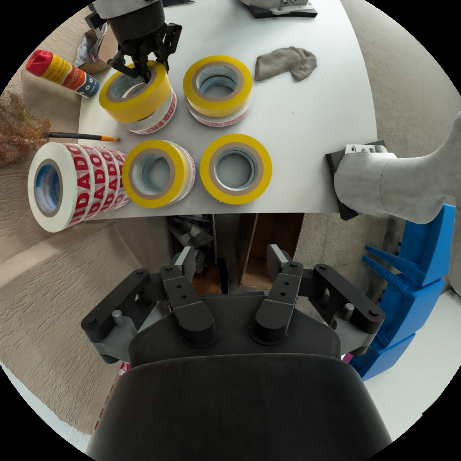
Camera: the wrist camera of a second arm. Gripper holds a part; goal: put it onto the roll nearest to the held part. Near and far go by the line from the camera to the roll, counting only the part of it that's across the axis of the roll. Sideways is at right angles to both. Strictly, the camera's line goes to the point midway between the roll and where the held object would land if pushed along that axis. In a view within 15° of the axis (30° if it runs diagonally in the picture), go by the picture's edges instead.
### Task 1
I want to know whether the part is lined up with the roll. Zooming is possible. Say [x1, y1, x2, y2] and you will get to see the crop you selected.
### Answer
[80, 30, 230, 180]
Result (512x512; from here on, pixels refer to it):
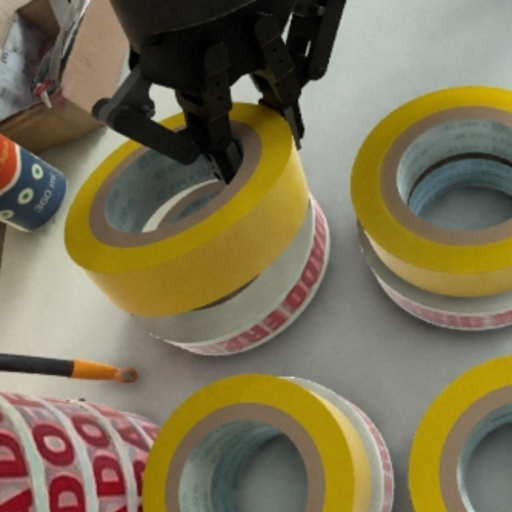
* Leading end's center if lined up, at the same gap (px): (174, 214)
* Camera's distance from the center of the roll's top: 44.7 cm
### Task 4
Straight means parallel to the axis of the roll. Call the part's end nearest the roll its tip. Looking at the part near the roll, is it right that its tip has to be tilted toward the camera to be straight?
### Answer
No
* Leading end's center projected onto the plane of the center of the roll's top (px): (232, 253)
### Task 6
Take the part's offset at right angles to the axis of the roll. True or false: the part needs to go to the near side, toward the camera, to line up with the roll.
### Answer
False
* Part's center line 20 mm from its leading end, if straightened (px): (182, 212)
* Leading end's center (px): (198, 225)
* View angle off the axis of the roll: 35°
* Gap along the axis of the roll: 50.3 mm
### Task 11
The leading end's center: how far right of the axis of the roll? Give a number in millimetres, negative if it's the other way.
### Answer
3.7
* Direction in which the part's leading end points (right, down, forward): [-0.06, 0.02, 1.00]
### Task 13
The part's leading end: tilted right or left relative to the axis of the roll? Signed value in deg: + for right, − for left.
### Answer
-14
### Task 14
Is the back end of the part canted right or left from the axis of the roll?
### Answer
Right
